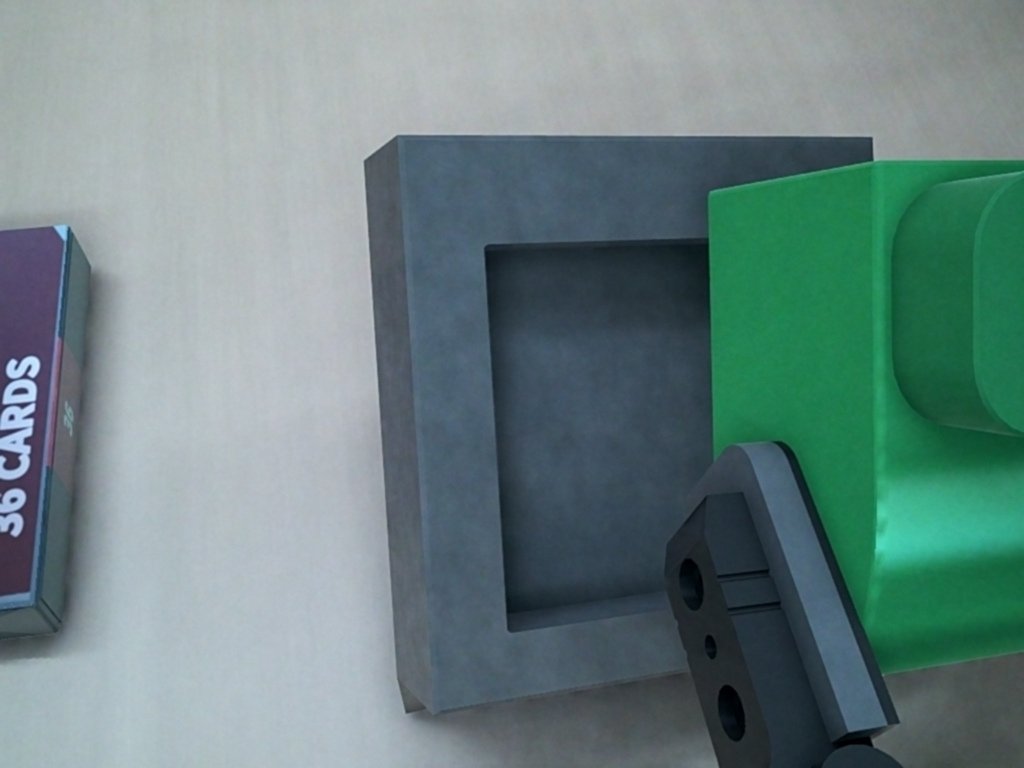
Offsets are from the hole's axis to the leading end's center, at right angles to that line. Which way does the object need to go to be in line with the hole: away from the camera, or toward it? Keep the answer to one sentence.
It needs to go toward the camera.
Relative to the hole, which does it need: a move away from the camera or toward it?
toward
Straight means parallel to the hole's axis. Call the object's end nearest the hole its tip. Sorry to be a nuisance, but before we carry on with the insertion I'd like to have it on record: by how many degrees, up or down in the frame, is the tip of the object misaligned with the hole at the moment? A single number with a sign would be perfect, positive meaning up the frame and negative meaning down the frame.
+3°
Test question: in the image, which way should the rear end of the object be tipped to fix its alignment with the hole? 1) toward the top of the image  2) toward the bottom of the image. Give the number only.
1
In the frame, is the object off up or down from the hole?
up
